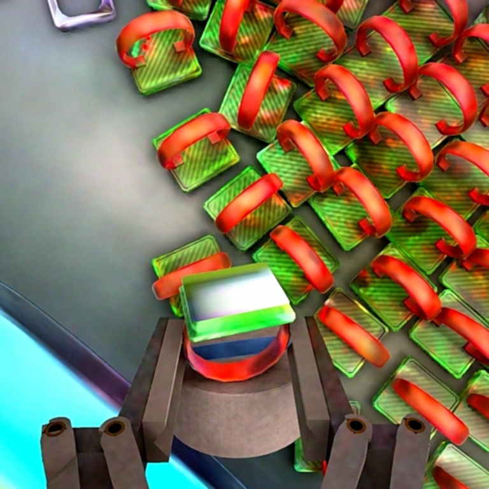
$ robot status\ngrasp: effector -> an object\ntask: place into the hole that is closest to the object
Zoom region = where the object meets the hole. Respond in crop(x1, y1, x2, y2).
crop(80, 220, 340, 480)
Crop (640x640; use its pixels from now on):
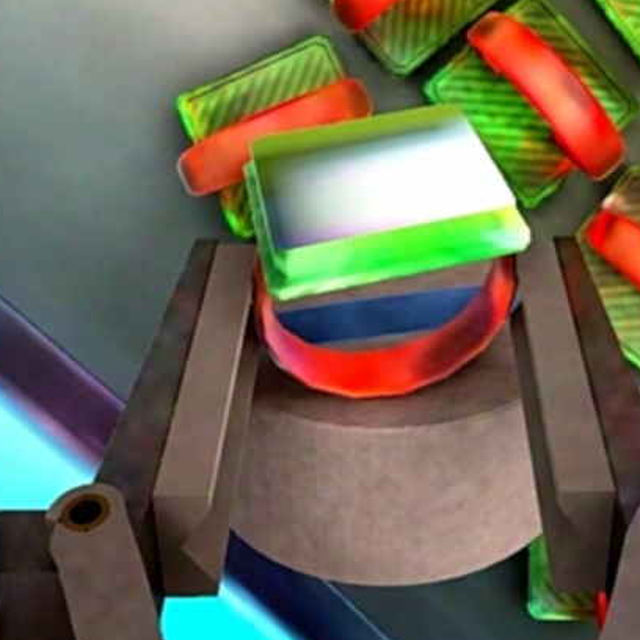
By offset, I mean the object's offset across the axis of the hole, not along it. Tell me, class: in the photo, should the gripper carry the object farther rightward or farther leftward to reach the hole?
It should carry it farther leftward.
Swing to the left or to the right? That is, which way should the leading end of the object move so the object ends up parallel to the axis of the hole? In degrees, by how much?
4 degrees left
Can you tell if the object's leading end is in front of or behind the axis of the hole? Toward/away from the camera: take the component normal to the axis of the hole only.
In front
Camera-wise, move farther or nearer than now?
Farther
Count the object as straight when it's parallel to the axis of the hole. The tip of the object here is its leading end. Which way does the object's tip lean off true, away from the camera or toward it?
Away
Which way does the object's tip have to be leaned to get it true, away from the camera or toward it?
Toward
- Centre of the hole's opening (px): (388, 315)
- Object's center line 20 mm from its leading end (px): (387, 295)
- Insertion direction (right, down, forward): [0.01, 0.96, 0.29]
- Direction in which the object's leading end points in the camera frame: [0.07, 0.90, 0.44]
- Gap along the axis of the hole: 1 mm
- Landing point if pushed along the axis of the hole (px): (395, 382)
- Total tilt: 10 degrees
